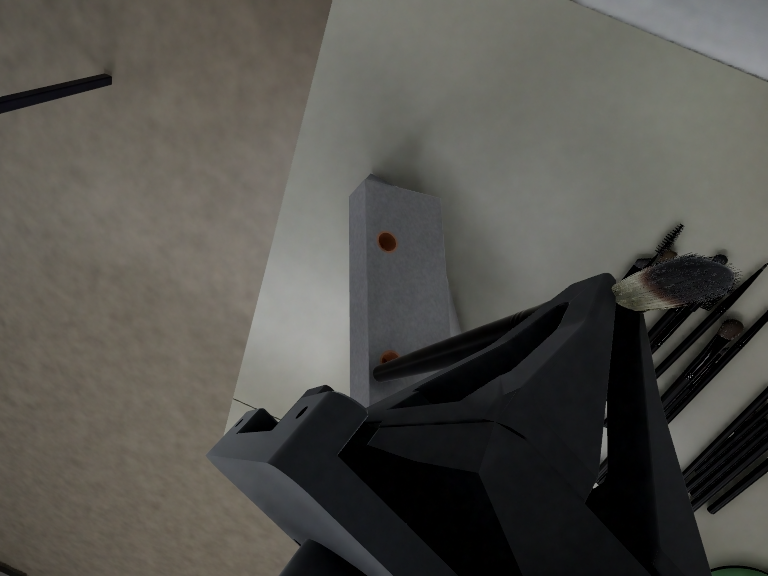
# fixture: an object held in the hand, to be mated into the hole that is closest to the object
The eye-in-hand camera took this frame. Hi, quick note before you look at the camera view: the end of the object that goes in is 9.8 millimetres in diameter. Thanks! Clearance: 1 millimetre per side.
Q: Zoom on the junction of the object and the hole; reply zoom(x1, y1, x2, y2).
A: zoom(330, 330, 430, 430)
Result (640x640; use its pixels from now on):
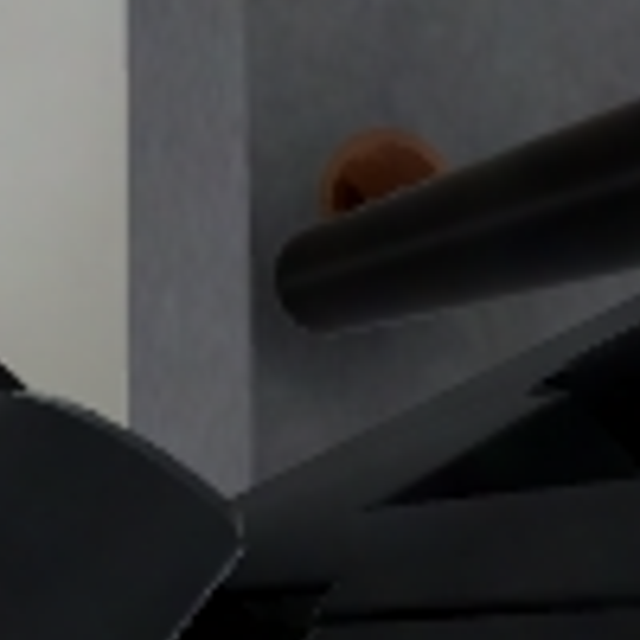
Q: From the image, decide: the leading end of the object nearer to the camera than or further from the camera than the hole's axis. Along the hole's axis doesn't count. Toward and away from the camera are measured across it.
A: Nearer
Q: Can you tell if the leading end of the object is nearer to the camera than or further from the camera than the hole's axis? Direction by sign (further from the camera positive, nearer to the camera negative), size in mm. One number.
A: -10.1
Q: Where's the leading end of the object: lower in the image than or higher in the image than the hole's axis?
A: Lower
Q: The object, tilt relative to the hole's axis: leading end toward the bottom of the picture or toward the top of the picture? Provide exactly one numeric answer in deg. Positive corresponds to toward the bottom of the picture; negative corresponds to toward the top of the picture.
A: -1
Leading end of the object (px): (317,282)
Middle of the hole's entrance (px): (392,210)
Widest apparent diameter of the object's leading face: 112 px
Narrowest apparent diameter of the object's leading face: 97 px
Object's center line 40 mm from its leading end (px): (562,208)
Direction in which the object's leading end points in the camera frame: [-0.45, 0.28, 0.84]
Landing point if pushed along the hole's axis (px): (309,285)
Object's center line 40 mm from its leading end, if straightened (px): (569,196)
